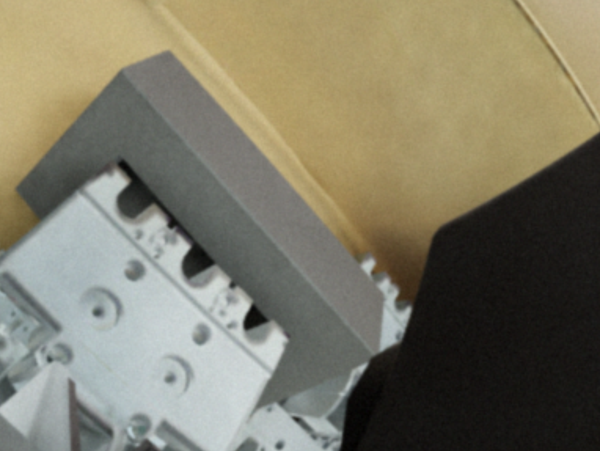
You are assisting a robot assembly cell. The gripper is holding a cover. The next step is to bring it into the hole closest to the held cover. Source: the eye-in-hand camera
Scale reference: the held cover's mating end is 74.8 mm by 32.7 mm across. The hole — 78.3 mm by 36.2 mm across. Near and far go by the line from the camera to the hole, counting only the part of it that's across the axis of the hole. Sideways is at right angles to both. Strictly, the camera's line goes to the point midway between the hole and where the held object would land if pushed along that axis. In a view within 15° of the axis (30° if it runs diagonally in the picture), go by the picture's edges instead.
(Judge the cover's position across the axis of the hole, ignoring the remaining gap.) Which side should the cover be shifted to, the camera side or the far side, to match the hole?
The far side, 13.8 mm.
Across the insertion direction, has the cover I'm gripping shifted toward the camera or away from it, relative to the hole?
It has shifted toward the camera.
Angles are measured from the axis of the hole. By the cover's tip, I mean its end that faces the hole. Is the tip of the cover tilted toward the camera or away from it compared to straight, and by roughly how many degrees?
Toward the camera, 12°
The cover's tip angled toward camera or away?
toward
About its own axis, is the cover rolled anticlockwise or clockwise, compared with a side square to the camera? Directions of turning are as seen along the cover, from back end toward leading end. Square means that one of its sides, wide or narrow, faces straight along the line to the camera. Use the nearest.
clockwise
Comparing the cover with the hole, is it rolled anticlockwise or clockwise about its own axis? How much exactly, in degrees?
anticlockwise, 1 degree
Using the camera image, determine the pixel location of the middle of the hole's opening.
[163, 268]
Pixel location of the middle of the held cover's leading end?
[173, 272]
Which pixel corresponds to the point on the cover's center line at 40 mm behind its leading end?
[97, 366]
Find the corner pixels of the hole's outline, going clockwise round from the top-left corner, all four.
[62, 209], [119, 154], [274, 326], [200, 362]
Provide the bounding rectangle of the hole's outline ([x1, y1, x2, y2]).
[62, 154, 274, 362]
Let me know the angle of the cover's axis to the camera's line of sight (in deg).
53 degrees
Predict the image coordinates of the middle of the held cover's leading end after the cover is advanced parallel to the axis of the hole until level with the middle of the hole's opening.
[190, 249]
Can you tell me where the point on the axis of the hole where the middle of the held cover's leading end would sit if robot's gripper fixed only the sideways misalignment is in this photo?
[145, 291]
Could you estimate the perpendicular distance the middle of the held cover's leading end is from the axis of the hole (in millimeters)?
14.2 mm
